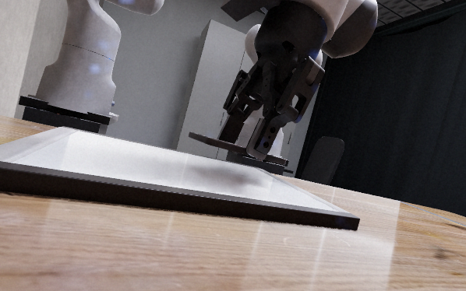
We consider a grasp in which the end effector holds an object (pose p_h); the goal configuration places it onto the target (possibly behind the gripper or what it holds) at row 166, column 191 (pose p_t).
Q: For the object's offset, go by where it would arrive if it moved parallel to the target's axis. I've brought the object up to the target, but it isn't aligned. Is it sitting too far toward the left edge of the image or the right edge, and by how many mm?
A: The right edge, 42 mm

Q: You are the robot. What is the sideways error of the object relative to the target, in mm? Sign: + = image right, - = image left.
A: +42 mm

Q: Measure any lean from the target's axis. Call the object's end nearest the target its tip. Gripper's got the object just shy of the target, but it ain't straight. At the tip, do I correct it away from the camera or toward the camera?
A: Away

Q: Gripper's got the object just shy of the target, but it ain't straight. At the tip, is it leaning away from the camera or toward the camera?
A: Toward
